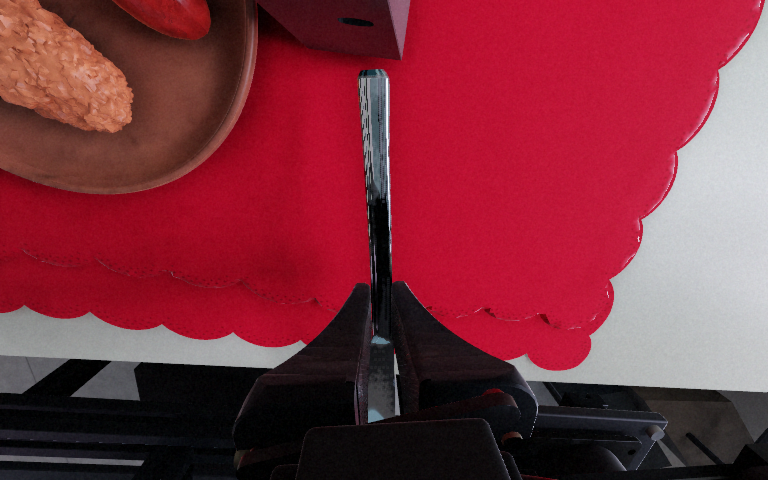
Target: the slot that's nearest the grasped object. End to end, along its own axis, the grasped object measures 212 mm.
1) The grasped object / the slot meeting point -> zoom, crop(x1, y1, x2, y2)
crop(240, 10, 450, 220)
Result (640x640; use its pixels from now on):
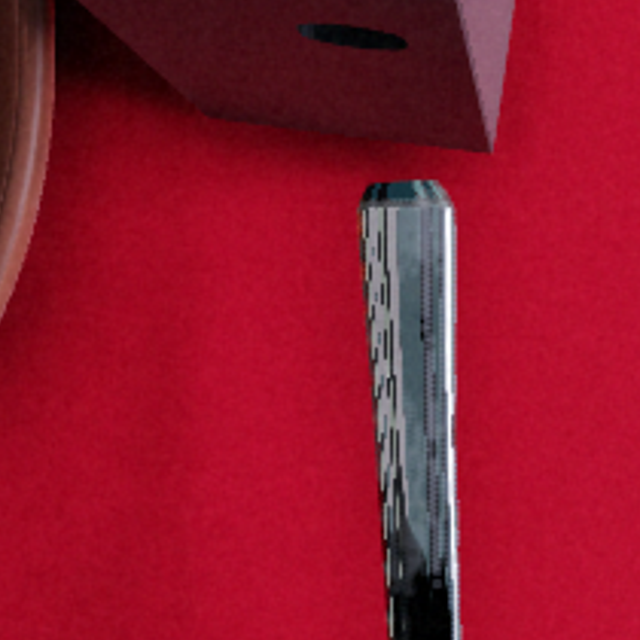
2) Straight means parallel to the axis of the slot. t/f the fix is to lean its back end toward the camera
true
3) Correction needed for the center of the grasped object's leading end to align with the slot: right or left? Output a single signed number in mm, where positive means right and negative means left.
-6.9
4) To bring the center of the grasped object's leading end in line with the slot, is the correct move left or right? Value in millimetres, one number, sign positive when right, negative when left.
-6.9
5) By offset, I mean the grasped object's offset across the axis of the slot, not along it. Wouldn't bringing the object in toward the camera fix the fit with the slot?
No
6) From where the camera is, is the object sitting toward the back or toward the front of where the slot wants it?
front
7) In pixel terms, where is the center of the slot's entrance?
(352, 37)
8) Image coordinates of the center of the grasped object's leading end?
(404, 183)
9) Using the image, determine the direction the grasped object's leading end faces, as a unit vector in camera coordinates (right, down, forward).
[-0.02, -0.92, -0.39]
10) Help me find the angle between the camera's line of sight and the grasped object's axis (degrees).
81.2°
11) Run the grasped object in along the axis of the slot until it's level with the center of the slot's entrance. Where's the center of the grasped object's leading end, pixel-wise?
(420, 42)
